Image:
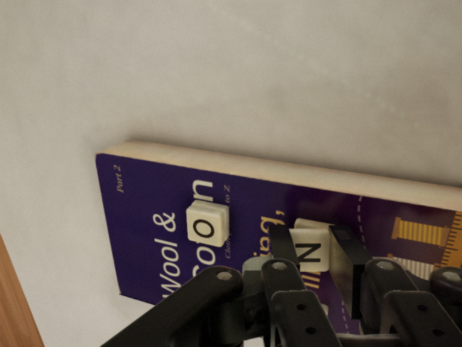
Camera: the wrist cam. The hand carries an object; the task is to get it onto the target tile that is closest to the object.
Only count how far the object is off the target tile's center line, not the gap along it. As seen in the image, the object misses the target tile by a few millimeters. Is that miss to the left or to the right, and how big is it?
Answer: To the left, 2 mm

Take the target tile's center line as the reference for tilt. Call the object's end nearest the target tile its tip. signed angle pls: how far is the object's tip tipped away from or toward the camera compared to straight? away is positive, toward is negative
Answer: +14.3°

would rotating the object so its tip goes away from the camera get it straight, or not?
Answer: no

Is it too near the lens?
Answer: Yes

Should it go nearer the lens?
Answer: No

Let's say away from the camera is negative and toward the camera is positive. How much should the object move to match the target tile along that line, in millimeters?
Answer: -1 mm

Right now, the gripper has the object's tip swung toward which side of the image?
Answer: Left

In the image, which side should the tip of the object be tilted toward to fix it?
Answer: Right

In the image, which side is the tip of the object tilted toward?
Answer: Left

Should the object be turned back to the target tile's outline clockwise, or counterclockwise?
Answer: clockwise

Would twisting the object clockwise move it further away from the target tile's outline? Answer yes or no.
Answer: No

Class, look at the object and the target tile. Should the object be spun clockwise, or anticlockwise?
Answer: clockwise
